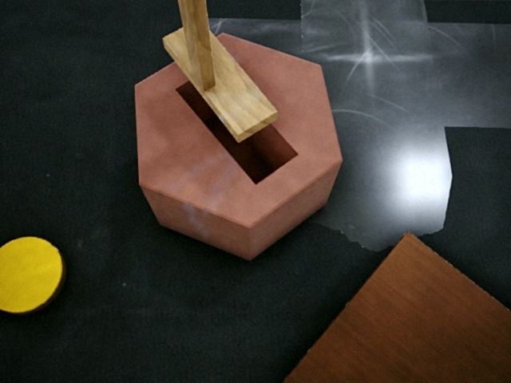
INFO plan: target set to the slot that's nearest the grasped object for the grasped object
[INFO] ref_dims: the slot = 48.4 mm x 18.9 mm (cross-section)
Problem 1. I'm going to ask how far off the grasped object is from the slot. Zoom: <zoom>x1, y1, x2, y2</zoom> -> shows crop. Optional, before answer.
<zoom>70, 0, 370, 300</zoom>
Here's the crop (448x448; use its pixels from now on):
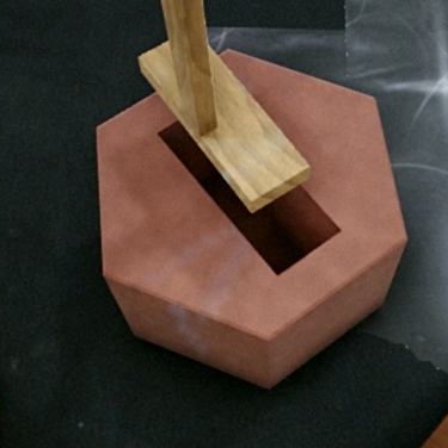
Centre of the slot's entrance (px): x=246, y=180
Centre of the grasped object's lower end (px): x=222, y=123
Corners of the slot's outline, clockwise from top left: x=156, y=133, x=219, y=95, x=342, y=230, x=277, y=276
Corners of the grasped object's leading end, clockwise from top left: x=141, y=71, x=195, y=42, x=309, y=179, x=251, y=214
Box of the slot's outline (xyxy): [156, 95, 342, 276]
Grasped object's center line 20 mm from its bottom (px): x=215, y=61
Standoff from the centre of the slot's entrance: 19 mm

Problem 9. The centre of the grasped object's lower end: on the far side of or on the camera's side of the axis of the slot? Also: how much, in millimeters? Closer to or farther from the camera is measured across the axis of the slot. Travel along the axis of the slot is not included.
3 mm to the far side

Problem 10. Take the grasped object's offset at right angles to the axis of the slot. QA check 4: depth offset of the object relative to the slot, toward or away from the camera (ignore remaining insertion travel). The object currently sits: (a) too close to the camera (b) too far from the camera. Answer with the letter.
b

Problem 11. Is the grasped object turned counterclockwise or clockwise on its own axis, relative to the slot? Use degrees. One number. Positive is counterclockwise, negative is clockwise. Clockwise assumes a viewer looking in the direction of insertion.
-3

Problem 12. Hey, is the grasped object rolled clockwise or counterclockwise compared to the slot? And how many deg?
3 degrees clockwise

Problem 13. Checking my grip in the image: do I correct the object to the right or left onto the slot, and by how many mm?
Right, 4 mm

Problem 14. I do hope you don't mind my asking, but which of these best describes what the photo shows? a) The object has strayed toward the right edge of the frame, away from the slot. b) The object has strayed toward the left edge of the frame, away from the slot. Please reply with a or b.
b

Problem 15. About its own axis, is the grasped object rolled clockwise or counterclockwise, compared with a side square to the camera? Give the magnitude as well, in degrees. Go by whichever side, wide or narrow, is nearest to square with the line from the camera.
28 degrees counterclockwise
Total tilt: 0 degrees
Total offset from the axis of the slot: 5 mm
